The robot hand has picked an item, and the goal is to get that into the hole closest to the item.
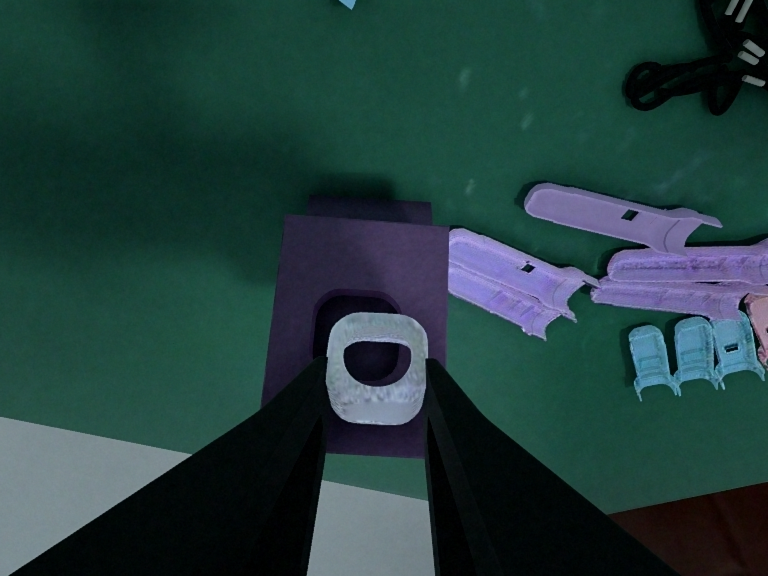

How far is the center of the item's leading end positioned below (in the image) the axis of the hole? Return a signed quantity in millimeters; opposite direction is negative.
14.7
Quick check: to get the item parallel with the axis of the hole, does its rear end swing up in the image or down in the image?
Down
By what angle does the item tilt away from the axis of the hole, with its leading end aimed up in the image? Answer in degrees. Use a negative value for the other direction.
-21
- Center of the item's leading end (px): [377, 378]
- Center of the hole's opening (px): [356, 333]
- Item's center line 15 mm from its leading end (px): [377, 354]
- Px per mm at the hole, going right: 3.1
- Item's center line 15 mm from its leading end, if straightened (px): [378, 375]
